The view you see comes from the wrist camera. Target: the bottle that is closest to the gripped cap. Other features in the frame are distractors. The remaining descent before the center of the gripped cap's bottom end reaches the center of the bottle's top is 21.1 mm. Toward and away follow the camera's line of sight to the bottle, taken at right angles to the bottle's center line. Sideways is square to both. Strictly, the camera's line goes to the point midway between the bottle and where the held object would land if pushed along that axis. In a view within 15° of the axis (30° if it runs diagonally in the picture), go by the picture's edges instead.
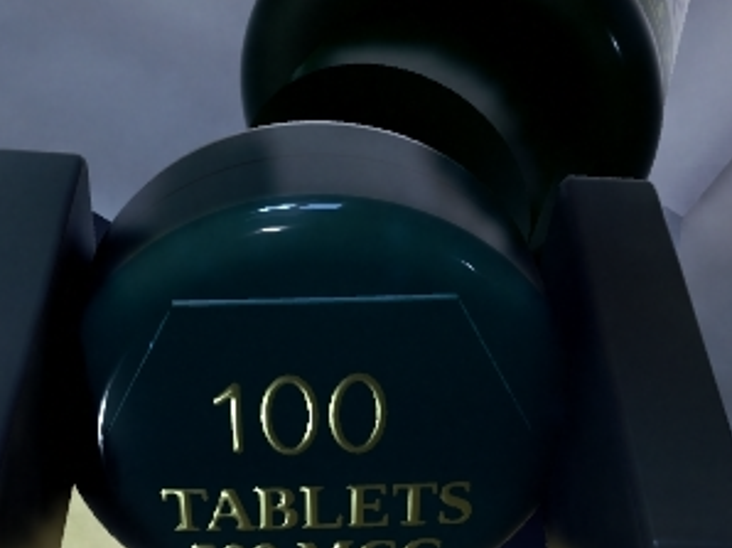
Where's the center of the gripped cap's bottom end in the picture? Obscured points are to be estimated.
[312, 326]

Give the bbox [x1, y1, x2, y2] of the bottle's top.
[236, 64, 529, 334]

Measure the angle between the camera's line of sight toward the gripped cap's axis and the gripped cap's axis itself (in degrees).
34.1

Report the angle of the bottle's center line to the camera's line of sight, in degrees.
33.2

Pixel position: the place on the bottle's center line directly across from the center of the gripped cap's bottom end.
[308, 321]

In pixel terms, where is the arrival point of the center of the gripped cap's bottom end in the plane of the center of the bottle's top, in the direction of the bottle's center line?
[382, 212]

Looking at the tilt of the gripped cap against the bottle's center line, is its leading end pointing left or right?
Left

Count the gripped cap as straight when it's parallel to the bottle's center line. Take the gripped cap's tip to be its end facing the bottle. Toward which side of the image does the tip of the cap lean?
Left

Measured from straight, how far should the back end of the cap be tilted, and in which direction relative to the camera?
10.6°, away from the camera

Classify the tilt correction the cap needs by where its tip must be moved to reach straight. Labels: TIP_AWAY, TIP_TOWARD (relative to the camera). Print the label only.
TIP_TOWARD

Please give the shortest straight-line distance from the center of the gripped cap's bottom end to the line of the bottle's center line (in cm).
0.06
